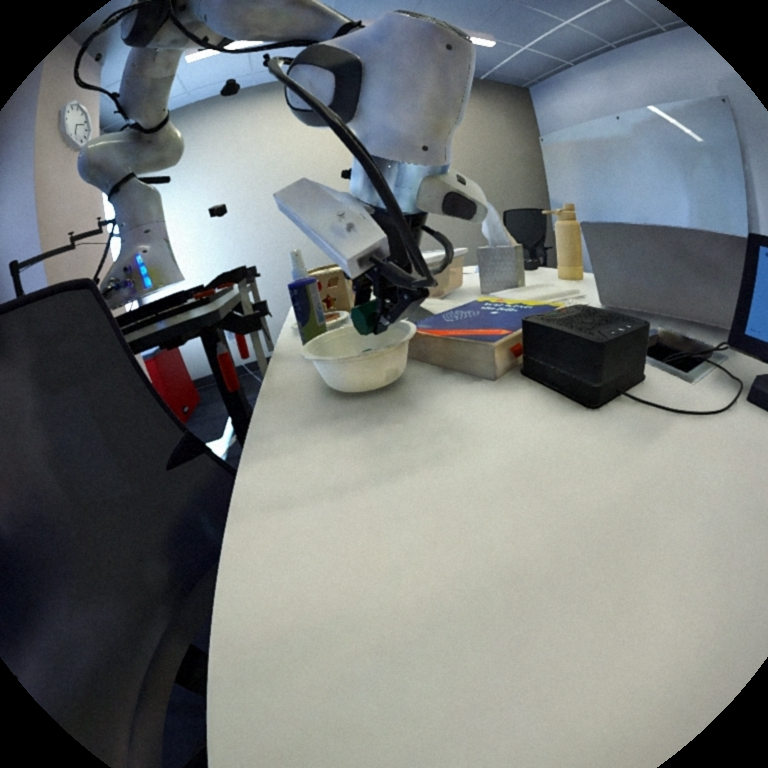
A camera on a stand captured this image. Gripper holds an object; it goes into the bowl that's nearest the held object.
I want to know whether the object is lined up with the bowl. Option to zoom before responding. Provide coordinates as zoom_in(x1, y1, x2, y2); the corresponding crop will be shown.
zoom_in(250, 190, 520, 460)
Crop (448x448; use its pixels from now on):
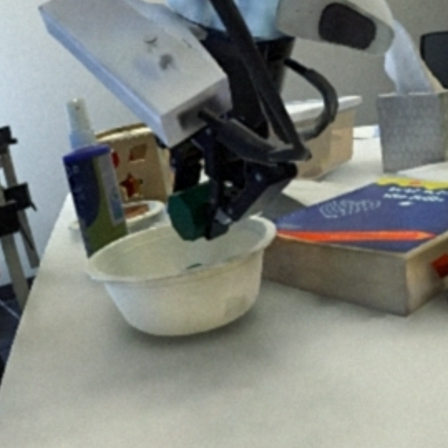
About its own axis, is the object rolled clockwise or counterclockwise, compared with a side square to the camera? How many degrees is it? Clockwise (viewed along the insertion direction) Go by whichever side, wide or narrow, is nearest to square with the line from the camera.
29 degrees counterclockwise
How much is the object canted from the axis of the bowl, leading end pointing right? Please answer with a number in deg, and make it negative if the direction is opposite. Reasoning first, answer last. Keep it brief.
Leading end at [208, 231]
30 mm back along its center line: [197, 196]
If it were straight, that would be at [201, 195]
The difference has a component of 4.2 px left
At about 1.29 px/mm, that's 4.2 / 1.29 = 3.3 mm
Its top leans asin(3.3 / 30) = 6° that way, so its leading end points right
Answer: 6
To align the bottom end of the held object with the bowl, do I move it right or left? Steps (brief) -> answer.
Leading end at [208, 231], bowl at [179, 243]
Gap along the axis ≈ 4.9 mm
Pushed straight in, it lands at [209, 237]
Its miss has a component of 31.0 px right
Scale that way ≈ 1.26 px/mm
Offset = 31.0 / 1.26 = 24.6 mm
Answer: left
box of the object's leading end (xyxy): [181, 222, 234, 241]
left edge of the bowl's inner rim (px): [93, 261]
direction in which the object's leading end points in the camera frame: [0.28, 0.88, 0.39]
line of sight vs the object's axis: 77 degrees
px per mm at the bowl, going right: 1.3
